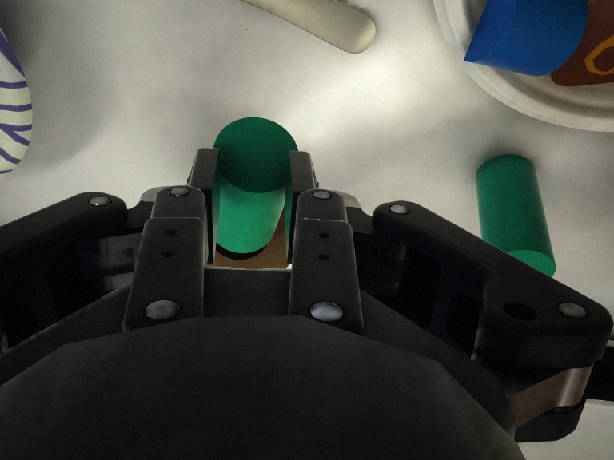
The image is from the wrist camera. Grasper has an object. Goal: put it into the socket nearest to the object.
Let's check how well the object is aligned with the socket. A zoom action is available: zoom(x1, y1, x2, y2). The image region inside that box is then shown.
zoom(160, 130, 310, 280)
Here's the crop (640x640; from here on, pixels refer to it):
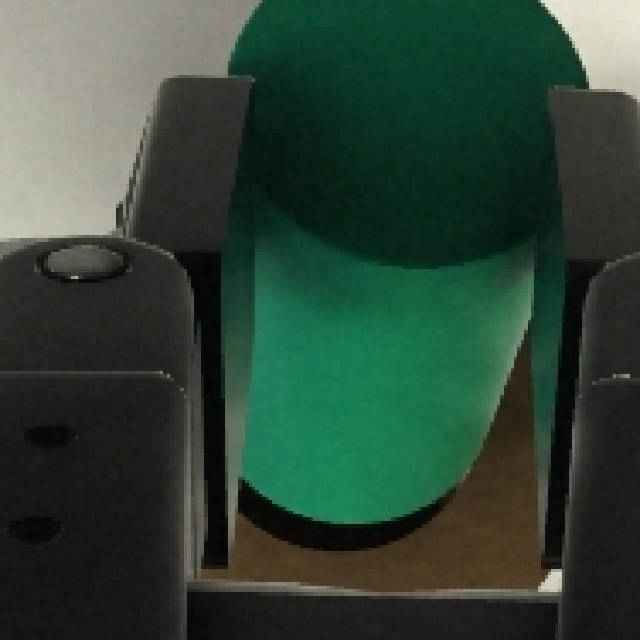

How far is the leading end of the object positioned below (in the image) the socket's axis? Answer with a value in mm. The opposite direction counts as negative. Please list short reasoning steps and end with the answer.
Leading end at [349, 389], socket at [339, 409]
Gap along the axis ≈ 10.2 mm
Pushed straight in, it lands at [343, 406]
Its miss has a component of 3.2 px toward the top of the picture
Scale that way ≈ 9.7 px/mm
Offset = 3.2 / 9.7 = 0.3 mm
Answer: -0.3

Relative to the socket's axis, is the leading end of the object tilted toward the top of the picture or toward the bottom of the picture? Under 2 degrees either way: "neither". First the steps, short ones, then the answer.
Leading end at [349, 389]
50 mm back along its center line: [400, 151]
If it were straight, that would be at [390, 281]
The difference has a component of 133.7 px toward the top of the picture
At about 12.37 px/mm, that's 133.7 / 12.37 = 10.8 mm
Its back end leans asin(10.8 / 50) = 12° that way, so its leading end points toward the bottom of the picture
Answer: Down
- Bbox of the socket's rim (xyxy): [194, 269, 482, 552]
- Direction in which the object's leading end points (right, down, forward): [-0.18, 0.36, 0.91]
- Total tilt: 13 degrees
